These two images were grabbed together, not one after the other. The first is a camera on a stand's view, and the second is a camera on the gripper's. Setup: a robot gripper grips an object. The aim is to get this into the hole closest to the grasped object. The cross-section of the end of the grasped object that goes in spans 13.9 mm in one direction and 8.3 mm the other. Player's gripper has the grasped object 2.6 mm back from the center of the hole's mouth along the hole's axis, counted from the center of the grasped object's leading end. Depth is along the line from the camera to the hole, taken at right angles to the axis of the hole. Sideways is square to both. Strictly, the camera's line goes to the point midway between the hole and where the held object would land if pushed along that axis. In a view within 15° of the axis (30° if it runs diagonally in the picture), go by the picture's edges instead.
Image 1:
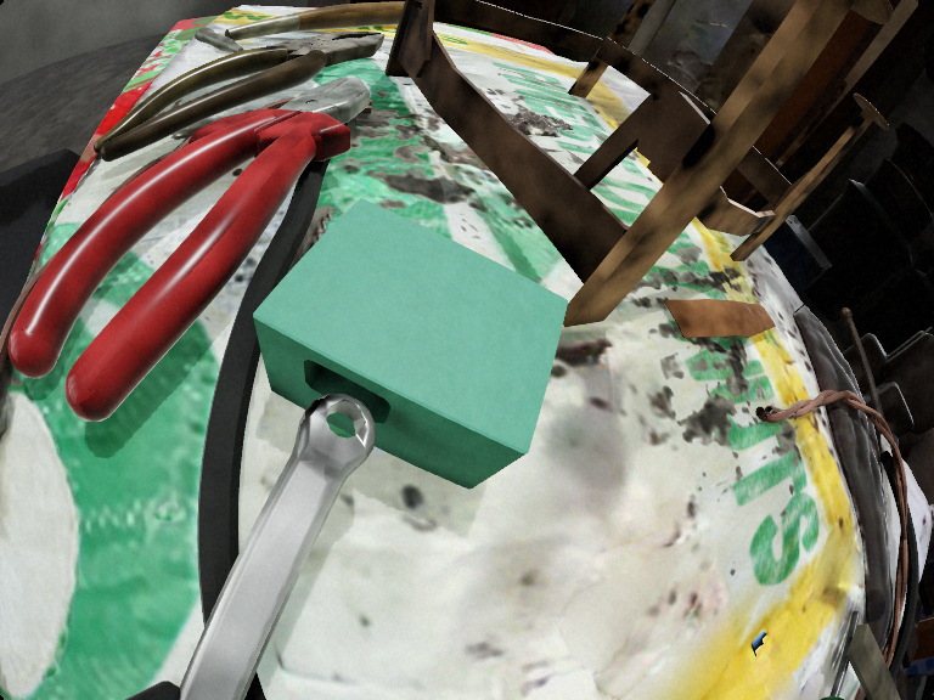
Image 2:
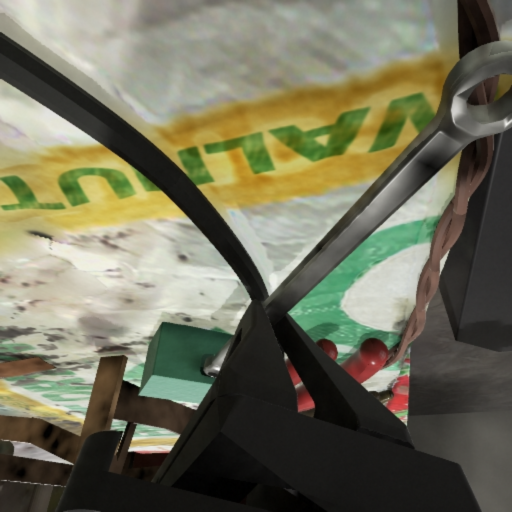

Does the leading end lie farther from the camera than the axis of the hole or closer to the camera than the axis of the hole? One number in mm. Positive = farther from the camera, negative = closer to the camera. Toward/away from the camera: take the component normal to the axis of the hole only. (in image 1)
-4.4
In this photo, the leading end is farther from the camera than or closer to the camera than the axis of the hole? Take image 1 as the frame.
closer
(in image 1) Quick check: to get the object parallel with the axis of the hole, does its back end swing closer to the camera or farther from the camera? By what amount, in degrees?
closer, 1°
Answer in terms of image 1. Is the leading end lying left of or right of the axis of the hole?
right
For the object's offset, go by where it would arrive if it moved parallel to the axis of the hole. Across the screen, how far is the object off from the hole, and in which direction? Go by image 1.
2.4 mm to the right
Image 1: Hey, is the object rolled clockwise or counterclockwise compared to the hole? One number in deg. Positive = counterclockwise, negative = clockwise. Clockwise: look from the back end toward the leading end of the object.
-10
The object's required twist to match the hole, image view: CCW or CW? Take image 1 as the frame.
CCW
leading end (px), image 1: (353, 402)
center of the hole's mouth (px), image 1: (345, 393)
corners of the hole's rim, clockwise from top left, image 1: (303, 355), (393, 401), (383, 427), (305, 386)
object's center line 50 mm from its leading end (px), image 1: (232, 644)
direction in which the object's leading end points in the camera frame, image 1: [0.33, -0.75, 0.57]
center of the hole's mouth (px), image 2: (216, 366)
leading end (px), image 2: (212, 371)
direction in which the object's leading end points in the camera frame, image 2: [-0.41, 0.54, 0.73]
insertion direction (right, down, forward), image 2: [-0.41, 0.53, 0.74]
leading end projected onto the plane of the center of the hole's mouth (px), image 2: (211, 372)
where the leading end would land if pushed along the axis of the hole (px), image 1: (359, 392)
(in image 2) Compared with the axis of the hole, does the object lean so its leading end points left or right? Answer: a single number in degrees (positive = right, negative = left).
0
